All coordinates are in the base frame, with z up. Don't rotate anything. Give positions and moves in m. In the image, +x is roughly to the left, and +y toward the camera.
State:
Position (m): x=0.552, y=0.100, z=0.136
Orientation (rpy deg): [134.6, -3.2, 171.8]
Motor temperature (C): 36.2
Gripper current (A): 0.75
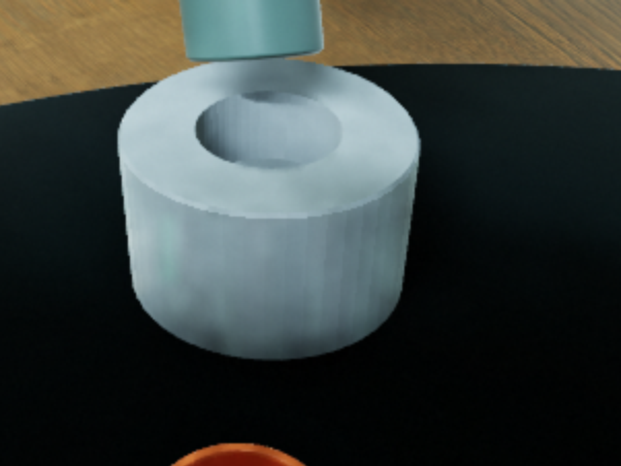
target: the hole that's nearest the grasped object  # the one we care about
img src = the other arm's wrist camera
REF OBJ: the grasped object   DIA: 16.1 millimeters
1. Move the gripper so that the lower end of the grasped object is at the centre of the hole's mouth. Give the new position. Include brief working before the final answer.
Now at x=0.552, y=0.100, z=0.136
Move by x=-0.002, y=0.000, z=-0.012
x: 0.552 - 0.002 = 0.550
y: 0.100 + 0.000 = 0.100
z: 0.136 - 0.012 = 0.124
So: x=0.550, y=0.100, z=0.124

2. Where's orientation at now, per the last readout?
[134.6, -3.2, 171.8]
